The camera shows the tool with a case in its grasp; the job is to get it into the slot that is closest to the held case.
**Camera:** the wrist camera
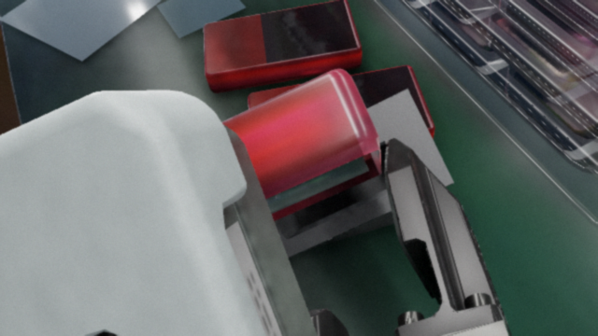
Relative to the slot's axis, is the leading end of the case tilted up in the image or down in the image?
down
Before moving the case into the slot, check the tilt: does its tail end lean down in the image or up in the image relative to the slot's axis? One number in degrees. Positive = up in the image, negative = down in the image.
+4.5
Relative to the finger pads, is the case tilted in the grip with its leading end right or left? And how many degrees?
left, 7.3 degrees
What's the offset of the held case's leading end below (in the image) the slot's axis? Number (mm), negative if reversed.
-4.6
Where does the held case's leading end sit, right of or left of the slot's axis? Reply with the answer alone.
left
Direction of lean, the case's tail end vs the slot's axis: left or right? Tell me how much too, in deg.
right, 0.9 degrees
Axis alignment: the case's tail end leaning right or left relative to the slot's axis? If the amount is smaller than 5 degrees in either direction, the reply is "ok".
ok
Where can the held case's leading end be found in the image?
[311, 180]
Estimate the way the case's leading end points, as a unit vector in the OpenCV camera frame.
[0.17, 0.06, 0.98]
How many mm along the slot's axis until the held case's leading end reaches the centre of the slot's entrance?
Unclear from nearly end-on: probably 0 to 12 mm. A side view would settle it.
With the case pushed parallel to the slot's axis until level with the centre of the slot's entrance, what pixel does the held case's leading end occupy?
[313, 180]
